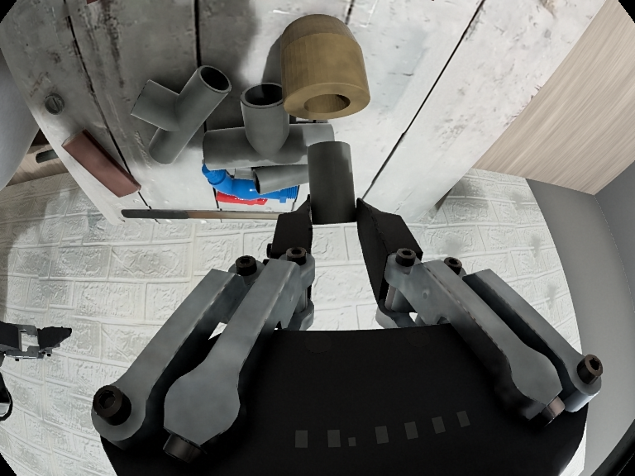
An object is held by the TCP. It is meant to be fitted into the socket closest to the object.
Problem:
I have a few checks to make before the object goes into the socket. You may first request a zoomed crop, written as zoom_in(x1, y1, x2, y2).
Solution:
zoom_in(230, 40, 430, 240)
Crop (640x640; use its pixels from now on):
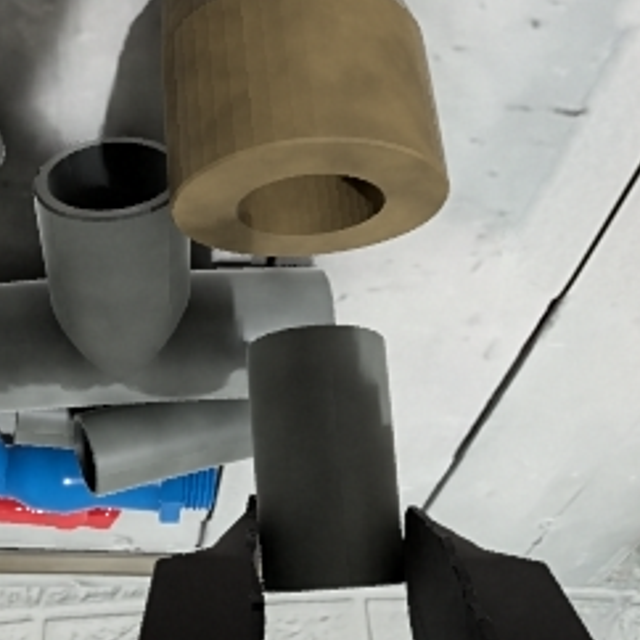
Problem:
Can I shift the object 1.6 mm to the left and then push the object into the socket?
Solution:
No. That move goes the wrong way. Shift the object 1.6 mm to the right. Then slide it straight in.
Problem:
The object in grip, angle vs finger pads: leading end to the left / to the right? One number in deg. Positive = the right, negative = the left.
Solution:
-4.9
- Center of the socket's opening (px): [310, 206]
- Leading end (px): [315, 344]
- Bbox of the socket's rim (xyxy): [236, 173, 385, 235]
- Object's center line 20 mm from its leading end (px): [325, 470]
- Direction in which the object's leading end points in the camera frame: [-0.07, -1.00, -0.06]
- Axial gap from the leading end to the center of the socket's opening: 24.0 mm
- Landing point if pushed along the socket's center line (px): [300, 205]
